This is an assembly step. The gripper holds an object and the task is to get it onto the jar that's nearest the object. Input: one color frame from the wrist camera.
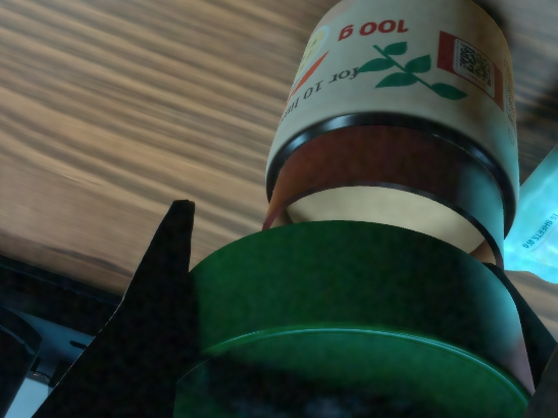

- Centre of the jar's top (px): [376, 265]
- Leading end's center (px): [339, 343]
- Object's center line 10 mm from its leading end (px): [339, 390]
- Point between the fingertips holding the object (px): [333, 254]
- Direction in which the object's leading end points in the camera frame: [0.06, -0.65, 0.76]
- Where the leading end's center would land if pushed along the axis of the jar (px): [362, 216]
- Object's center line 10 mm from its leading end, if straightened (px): [331, 391]
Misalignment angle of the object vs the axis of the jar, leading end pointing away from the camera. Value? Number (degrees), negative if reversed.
5.4
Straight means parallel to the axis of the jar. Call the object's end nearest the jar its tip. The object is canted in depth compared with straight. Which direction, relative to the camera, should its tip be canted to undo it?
Toward the camera
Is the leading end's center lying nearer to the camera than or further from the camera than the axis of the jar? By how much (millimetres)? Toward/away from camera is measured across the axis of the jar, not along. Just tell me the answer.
17 mm nearer
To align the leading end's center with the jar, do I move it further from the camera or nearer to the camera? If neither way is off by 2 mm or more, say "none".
Further
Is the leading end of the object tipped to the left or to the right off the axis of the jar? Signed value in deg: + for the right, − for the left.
-8.5
